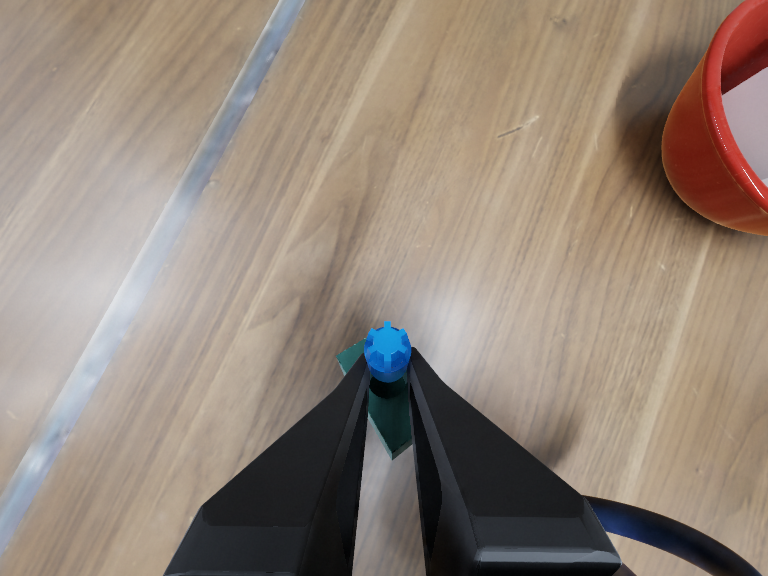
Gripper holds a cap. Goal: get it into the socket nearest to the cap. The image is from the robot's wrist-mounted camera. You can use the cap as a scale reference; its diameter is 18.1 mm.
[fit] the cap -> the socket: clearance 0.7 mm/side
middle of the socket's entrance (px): [386, 377]
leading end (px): [387, 362]
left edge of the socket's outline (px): [366, 378]
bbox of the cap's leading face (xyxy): [368, 342, 407, 382]
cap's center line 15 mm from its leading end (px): [387, 351]
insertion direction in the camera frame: [0.02, 0.61, 0.79]
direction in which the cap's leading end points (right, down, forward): [0.02, 0.52, 0.86]
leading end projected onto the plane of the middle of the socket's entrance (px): [388, 372]
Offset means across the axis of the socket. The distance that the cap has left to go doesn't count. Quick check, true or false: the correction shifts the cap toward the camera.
True
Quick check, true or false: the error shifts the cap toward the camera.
False
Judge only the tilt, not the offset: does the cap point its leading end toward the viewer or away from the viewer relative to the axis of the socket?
away
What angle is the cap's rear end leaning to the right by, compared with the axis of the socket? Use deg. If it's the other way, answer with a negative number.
0
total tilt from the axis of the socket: 7°
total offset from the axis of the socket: 0.003 m
